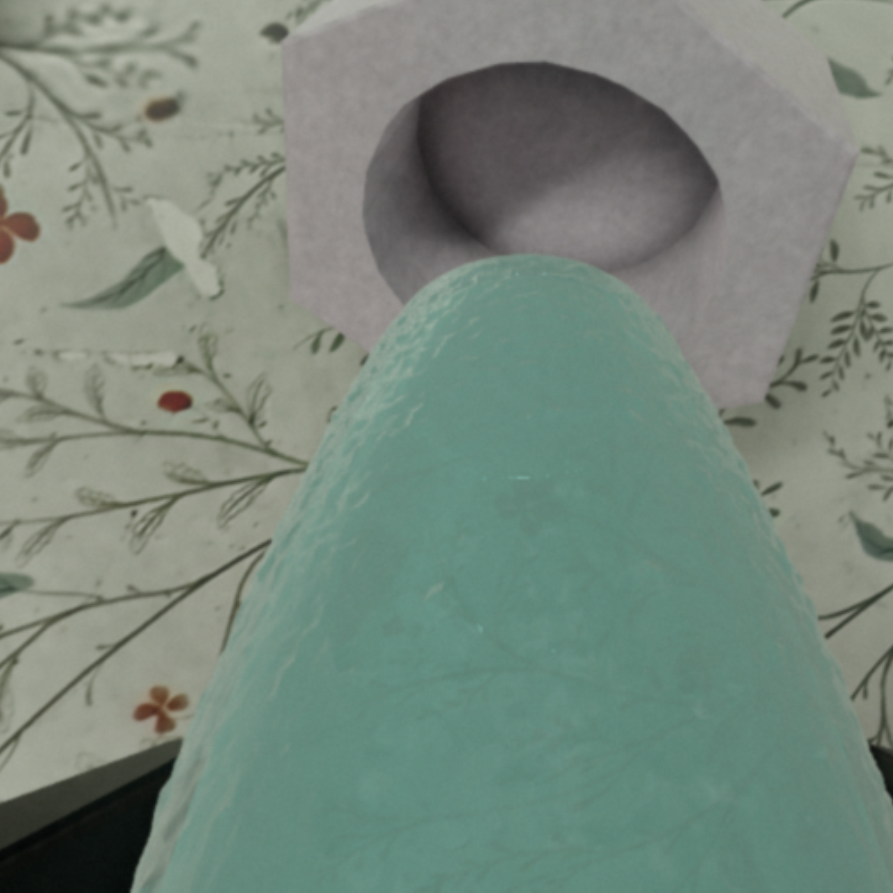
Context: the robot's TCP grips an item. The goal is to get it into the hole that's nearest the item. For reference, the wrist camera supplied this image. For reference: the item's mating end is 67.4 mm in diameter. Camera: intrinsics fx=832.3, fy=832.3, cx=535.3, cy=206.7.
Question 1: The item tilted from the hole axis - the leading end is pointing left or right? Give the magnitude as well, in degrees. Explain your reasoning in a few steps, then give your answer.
Leading end at (526, 366)
50 mm back along its center line: (526, 625)
If it were straight, that would be at (459, 618)
The difference has a component of 65.9 px right
At about 7.52 px/mm, that's 65.9 / 7.52 = 8.8 mm
Its rear end leans asin(8.8 / 50) = 10° that way, so its leading end points left
Answer: 10 deg left
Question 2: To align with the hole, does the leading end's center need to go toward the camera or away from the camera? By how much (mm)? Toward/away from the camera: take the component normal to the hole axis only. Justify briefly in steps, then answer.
Leading end at (526, 366), hole at (539, 236)
Gap along the axis ≈ 15.9 mm
Pushed straight in, it lands at (540, 313)
Its miss has a component of 73.6 px away from the camera
Scale that way ≈ 4.12 px/mm
Offset = 73.6 / 4.12 = 17.9 mm
Answer: 17.9 mm toward
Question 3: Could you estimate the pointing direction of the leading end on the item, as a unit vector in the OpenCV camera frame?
[-0.01, -0.52, 0.85]
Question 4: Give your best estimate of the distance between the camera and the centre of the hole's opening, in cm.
15.7 cm
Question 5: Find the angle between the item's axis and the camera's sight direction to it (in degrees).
42
